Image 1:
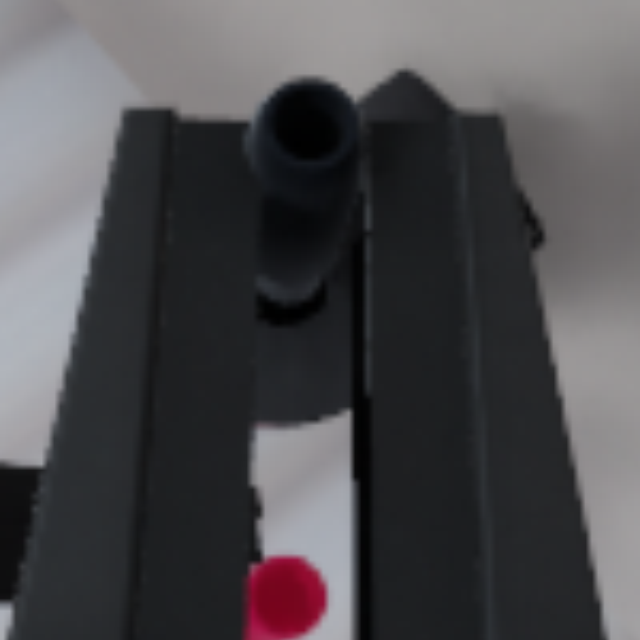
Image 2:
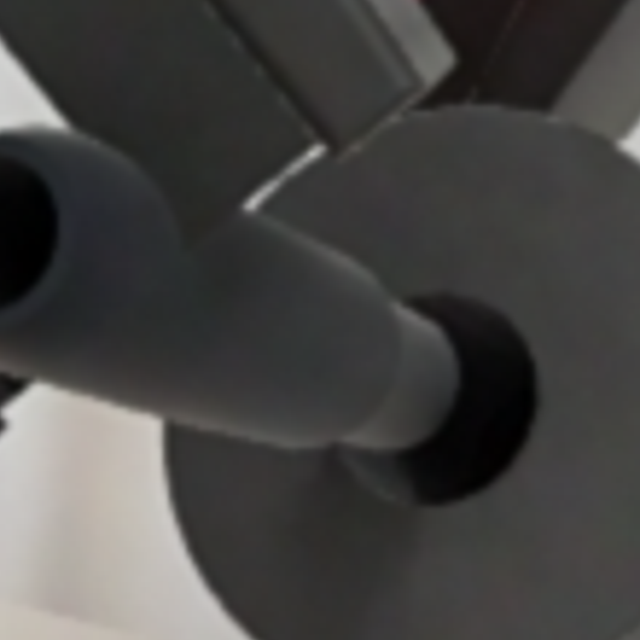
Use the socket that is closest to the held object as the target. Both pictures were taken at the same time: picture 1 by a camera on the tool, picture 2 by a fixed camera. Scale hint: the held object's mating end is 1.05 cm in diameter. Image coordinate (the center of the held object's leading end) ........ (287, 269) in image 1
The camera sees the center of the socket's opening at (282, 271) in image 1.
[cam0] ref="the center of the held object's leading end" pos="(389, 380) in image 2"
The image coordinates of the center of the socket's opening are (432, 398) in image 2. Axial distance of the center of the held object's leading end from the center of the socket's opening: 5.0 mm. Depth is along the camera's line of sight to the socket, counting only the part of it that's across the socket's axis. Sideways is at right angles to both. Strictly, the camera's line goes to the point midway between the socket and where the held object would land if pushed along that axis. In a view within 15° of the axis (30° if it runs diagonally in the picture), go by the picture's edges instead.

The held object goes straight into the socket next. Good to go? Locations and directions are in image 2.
Not yet. Tilt the held object's tail end 3° up in the image and 6° farther from the camera, pivoting on its leading end. Then slide it straight in.
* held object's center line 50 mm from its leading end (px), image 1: (309, 125)
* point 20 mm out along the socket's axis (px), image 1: (287, 249)
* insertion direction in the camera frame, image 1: [0.03, 0.28, 0.96]
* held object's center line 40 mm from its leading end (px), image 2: (95, 272)
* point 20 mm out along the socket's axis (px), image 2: (290, 318)
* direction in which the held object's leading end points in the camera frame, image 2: [0.46, 0.11, 0.88]
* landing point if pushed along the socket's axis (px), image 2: (422, 398)
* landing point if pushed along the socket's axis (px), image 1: (286, 274)
